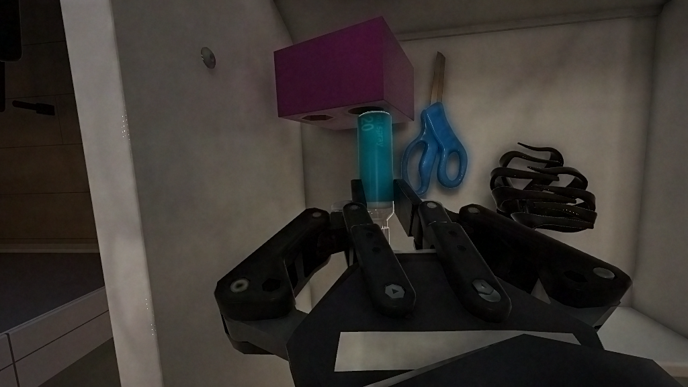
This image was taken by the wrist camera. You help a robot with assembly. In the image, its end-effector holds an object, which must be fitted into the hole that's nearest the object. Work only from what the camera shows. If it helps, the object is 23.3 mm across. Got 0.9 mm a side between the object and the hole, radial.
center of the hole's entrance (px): (365, 110)
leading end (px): (374, 115)
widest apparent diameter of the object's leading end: 32 px
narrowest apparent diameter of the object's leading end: 10 px
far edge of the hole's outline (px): (366, 114)
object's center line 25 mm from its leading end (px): (375, 151)
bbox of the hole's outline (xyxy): [347, 106, 384, 114]
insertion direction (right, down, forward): [-0.04, -0.99, -0.11]
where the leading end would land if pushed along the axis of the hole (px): (373, 109)
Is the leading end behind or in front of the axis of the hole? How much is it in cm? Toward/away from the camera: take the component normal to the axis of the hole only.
Unclear from this view: somewhere between 0.8 cm in front and 0.6 cm behind. A closer look or another angle would help.
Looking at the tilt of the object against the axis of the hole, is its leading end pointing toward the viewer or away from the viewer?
away
